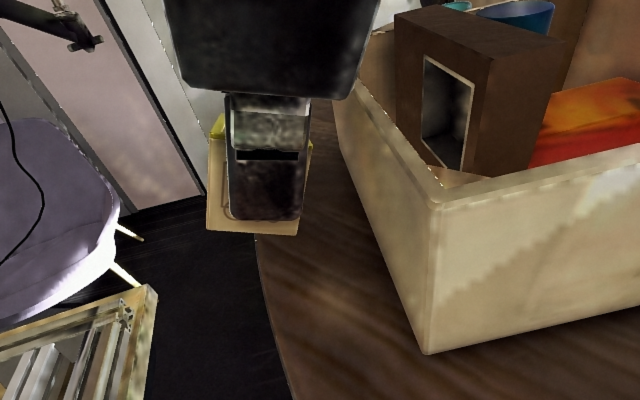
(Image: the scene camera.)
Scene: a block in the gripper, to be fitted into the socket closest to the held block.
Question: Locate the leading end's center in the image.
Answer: (299, 177)

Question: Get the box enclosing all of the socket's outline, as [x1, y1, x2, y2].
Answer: [421, 58, 471, 180]

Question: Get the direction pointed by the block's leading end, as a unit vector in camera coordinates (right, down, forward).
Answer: [0.97, 0.09, 0.24]

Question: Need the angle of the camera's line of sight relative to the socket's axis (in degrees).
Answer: 66

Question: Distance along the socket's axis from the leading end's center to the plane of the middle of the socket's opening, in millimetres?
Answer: 55.8 mm

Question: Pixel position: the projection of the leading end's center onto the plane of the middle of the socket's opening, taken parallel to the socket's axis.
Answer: (453, 139)

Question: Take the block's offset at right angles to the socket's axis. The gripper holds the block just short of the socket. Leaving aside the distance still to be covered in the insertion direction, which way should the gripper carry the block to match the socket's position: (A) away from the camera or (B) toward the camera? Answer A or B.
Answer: A

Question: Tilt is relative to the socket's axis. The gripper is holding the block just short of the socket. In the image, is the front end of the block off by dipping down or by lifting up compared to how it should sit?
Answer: down

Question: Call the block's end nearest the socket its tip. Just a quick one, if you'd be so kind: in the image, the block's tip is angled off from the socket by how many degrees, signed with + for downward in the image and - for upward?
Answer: +20°

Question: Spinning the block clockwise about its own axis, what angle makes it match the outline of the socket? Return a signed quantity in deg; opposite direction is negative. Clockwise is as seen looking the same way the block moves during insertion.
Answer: 12

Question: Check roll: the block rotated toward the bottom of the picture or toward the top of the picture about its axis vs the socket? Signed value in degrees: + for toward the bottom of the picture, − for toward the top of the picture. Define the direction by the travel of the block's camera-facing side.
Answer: -12

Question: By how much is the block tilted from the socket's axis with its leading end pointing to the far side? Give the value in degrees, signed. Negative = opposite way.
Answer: 12

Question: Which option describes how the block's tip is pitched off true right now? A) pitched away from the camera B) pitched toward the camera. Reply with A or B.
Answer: A
